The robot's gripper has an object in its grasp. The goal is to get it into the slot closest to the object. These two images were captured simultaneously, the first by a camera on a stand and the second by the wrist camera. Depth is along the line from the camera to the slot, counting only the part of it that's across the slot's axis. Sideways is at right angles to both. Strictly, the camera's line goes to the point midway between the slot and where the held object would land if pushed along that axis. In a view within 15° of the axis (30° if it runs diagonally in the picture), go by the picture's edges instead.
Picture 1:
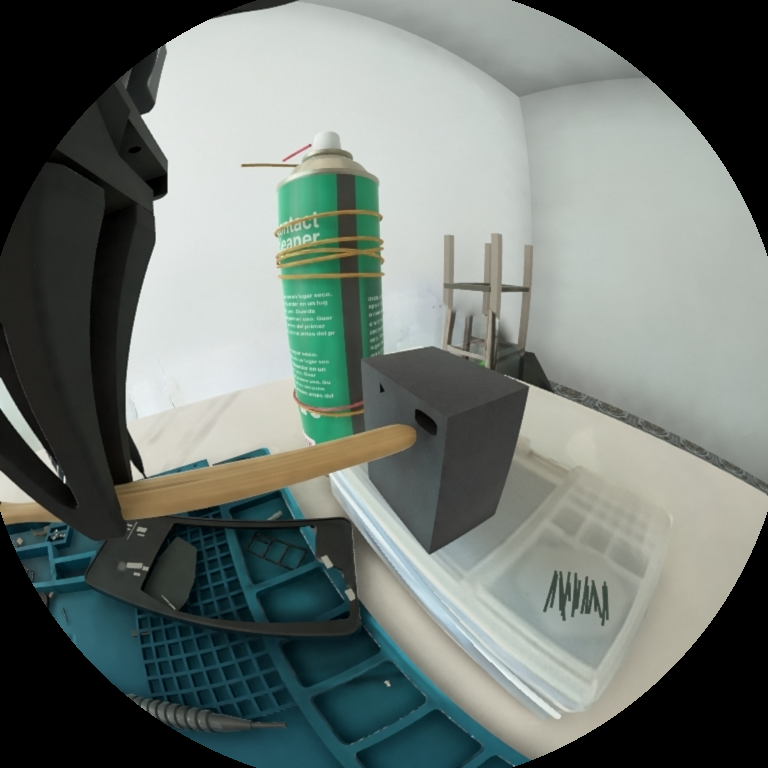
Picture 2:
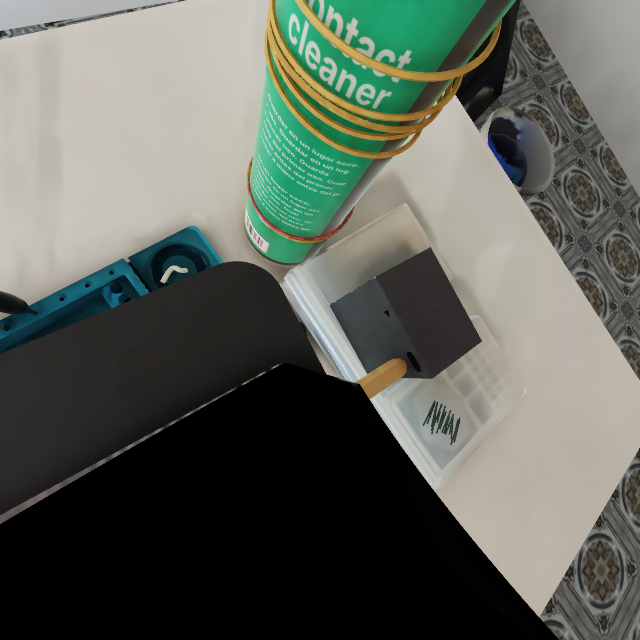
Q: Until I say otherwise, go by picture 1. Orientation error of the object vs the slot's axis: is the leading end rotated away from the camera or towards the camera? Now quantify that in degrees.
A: Towards, 1°
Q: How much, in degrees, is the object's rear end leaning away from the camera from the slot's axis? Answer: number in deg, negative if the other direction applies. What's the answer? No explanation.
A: 1
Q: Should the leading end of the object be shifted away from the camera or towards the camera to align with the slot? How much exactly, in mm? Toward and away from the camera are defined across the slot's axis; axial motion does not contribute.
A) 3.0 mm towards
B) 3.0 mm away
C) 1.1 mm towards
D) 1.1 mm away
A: A
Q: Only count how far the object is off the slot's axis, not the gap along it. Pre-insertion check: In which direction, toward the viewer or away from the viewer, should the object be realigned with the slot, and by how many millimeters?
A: Toward the viewer, 3.0 mm
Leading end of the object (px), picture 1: (413, 431)
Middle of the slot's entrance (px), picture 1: (425, 422)
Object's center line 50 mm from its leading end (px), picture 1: (242, 478)
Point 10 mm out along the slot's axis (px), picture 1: (396, 431)
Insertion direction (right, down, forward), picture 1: [0.88, -0.21, 0.43]
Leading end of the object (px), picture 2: (404, 363)
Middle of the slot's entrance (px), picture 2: (413, 361)
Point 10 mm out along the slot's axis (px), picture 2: (399, 372)
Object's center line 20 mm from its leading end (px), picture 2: (373, 383)
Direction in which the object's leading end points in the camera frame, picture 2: [0.83, -0.43, 0.35]
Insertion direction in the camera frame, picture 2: [0.82, -0.46, 0.34]
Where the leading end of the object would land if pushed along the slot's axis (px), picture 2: (409, 359)
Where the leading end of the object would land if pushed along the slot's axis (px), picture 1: (422, 428)
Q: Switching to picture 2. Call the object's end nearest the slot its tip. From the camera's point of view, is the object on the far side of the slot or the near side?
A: The far side
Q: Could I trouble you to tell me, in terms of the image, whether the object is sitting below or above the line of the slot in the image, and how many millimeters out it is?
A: Above, 2.2 mm
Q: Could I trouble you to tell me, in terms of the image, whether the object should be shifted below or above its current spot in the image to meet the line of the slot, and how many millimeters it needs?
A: Below, 2.2 mm
